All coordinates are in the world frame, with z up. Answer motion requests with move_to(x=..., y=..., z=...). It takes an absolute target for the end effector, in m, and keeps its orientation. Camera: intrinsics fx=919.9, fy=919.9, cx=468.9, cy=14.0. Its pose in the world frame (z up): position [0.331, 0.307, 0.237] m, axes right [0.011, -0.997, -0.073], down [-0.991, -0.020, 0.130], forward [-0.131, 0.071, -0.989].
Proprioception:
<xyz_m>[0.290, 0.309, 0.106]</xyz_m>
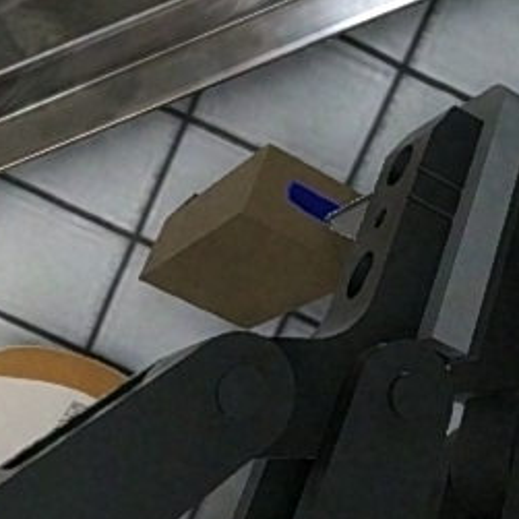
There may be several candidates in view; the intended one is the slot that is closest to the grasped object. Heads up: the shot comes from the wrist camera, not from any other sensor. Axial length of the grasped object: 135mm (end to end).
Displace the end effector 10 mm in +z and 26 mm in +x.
move_to(x=0.316, y=0.309, z=0.116)

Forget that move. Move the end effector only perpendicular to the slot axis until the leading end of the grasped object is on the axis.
move_to(x=0.296, y=0.314, z=0.106)
